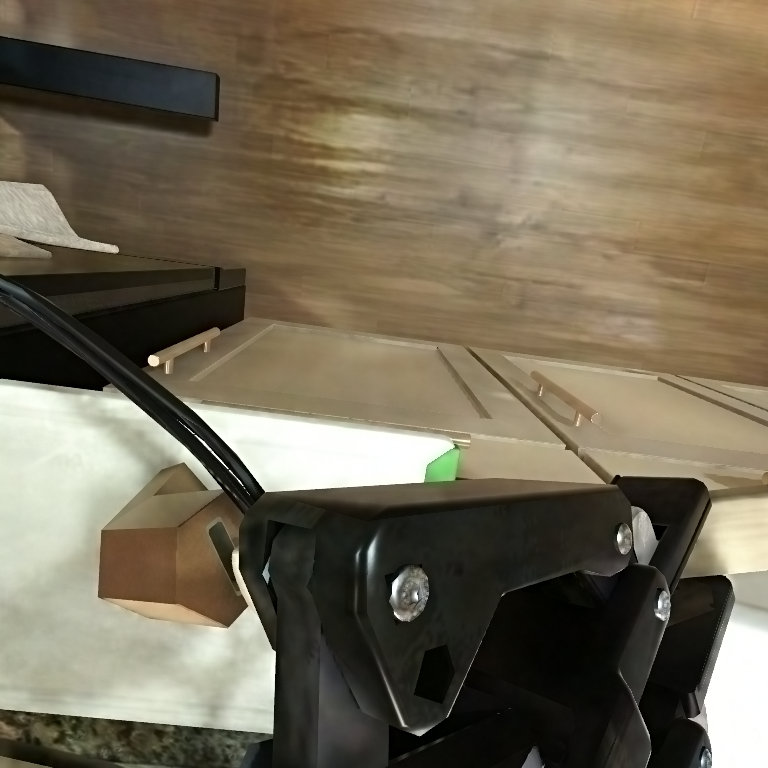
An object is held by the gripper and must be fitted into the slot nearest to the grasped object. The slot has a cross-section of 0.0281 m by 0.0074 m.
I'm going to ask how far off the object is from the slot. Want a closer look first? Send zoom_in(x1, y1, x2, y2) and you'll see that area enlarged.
zoom_in(80, 480, 290, 690)
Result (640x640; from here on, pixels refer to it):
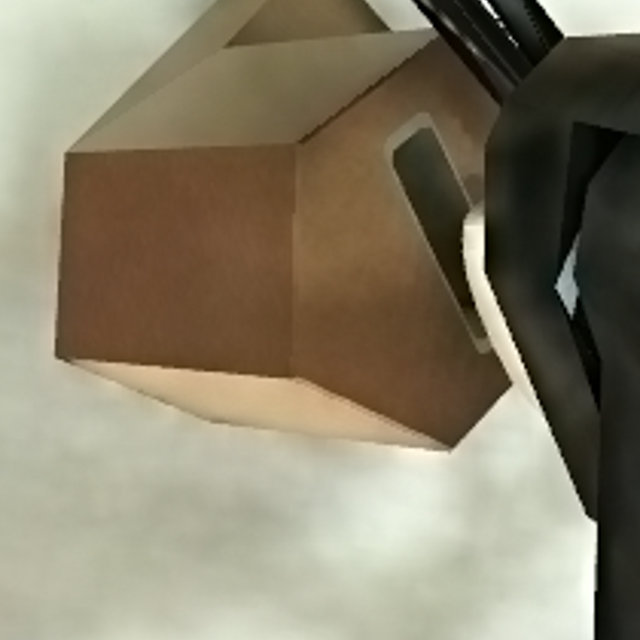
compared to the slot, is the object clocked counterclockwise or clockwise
clockwise
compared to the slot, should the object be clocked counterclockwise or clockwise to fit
counterclockwise
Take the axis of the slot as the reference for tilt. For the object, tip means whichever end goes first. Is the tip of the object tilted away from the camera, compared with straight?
No
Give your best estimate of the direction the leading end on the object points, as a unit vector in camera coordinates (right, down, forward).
[-0.90, 0.23, 0.38]
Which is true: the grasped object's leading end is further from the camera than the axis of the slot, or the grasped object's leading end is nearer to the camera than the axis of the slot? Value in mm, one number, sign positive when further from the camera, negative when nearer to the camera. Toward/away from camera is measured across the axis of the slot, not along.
-3
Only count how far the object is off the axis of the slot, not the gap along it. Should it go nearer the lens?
No
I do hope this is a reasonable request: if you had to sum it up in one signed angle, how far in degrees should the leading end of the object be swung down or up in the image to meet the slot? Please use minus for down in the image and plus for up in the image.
+6°
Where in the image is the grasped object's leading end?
(492, 308)
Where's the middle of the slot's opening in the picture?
(453, 233)
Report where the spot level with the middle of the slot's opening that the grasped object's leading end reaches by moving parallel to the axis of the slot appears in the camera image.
(425, 304)
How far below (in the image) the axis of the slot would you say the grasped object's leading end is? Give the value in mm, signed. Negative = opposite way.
8
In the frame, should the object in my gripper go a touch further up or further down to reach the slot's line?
up
